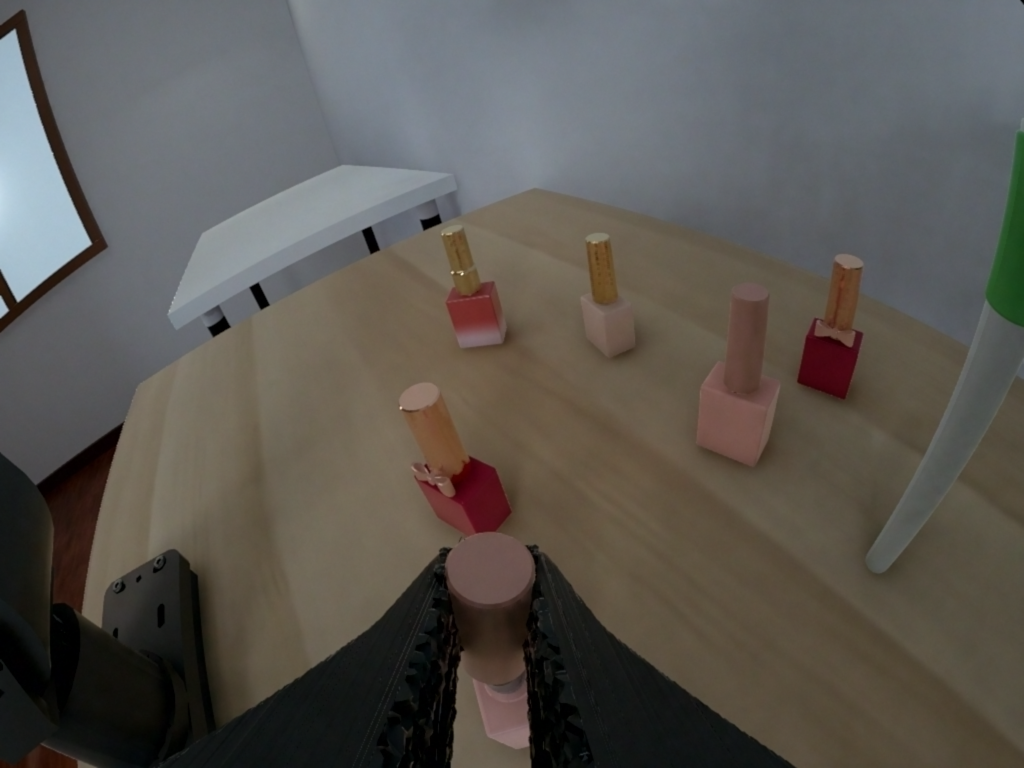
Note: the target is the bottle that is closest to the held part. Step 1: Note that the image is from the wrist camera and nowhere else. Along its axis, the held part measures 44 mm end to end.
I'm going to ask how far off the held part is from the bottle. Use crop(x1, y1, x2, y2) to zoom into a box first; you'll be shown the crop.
crop(400, 510, 600, 710)
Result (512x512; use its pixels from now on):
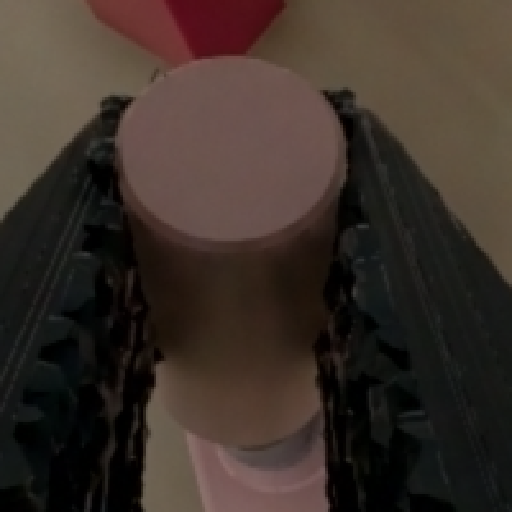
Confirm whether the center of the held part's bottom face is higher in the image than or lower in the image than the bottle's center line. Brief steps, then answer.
Leading end at (241, 364), bottle at (255, 407)
Gap along the axis ≈ 13.0 mm
Pushed straight on, it lands at (272, 399)
Its miss has a component of 7.2 px toward the top of the picture
Scale that way ≈ 8.64 px/mm
Offset = 7.2 / 8.64 = 0.8 mm
Answer: Higher
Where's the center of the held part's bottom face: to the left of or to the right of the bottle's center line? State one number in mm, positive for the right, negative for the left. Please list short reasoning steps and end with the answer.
Leading end at (241, 364), bottle at (255, 407)
Gap along the axis ≈ 13.0 mm
Pushed straight on, it lands at (272, 399)
Its miss has a component of 17.0 px to the right
Scale that way ≈ 9.33 px/mm
Offset = 17.0 / 9.33 = 1.8 mm
Answer: 1.8
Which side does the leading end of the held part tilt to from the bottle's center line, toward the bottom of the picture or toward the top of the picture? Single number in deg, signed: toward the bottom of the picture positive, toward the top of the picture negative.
2
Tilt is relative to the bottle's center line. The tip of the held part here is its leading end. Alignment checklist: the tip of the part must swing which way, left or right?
right
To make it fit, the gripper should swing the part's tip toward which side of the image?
Right
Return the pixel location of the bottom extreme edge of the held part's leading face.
(240, 447)
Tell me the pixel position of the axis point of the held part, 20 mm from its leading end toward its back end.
(237, 286)
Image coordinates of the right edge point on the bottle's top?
(303, 405)
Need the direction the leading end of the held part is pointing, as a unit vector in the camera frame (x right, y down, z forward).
[-0.01, 0.80, 0.61]
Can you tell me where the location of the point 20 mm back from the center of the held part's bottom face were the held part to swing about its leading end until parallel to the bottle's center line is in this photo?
(181, 293)
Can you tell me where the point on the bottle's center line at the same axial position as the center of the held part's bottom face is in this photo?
(223, 373)
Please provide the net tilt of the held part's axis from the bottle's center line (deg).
13
